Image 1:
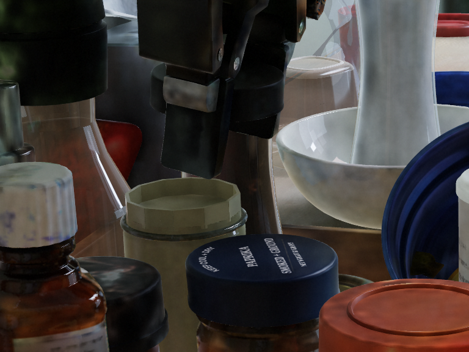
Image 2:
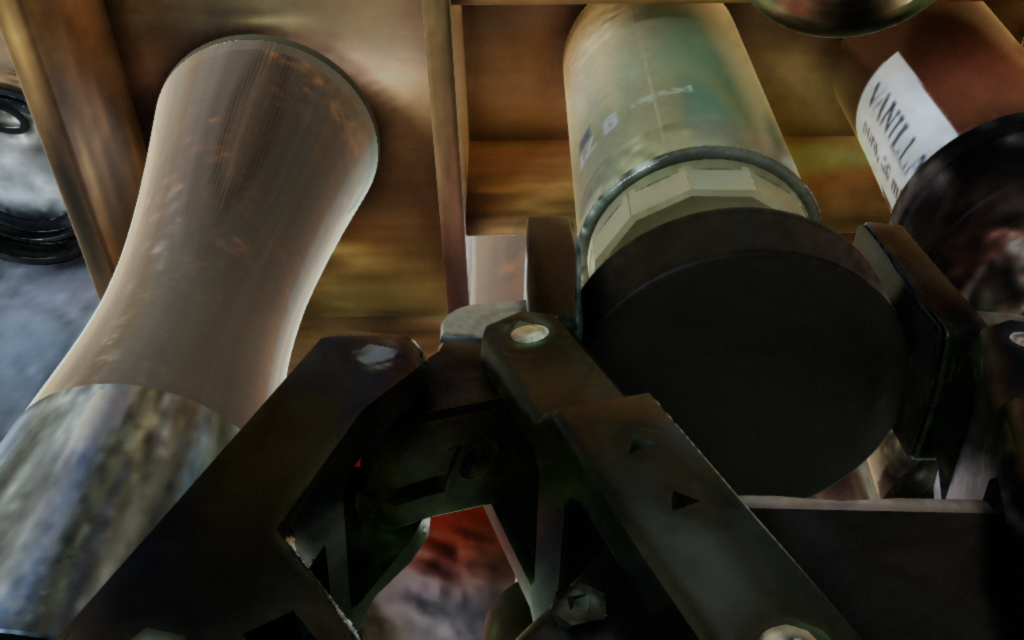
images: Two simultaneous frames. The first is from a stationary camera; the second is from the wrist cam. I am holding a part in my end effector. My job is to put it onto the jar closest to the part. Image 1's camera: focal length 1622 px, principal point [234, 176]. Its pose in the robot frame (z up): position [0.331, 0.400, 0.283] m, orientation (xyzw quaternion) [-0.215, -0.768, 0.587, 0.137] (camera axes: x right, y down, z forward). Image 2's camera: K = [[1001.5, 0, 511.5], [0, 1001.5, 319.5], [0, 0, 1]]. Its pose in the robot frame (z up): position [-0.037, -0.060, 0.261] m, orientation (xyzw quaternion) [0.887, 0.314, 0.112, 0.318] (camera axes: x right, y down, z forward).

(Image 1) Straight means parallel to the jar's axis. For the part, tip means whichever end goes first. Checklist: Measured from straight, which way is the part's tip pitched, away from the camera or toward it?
The tip is pitched 2.1° away from the camera.
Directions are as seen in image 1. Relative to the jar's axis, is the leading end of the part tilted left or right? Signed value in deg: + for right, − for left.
-3.9
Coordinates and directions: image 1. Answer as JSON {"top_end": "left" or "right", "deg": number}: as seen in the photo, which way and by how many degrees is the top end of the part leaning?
{"top_end": "right", "deg": 3.9}
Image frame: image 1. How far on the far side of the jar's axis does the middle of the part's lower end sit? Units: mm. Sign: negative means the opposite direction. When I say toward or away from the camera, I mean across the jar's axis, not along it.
-2
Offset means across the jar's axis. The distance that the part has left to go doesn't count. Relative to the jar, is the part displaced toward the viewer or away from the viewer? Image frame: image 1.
Toward the viewer
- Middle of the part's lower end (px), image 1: [216, 103]
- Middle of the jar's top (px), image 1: [182, 193]
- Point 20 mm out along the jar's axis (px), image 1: [179, 142]
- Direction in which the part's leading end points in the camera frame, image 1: [-0.03, 0.95, 0.31]
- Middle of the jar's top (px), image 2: [705, 285]
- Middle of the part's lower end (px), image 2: [722, 349]
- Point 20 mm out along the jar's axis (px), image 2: [722, 355]
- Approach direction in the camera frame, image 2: [0.00, -0.64, 0.77]
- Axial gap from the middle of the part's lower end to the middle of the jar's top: 34 mm
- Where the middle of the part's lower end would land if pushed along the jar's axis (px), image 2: [691, 224]
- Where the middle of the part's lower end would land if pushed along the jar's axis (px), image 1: [220, 192]
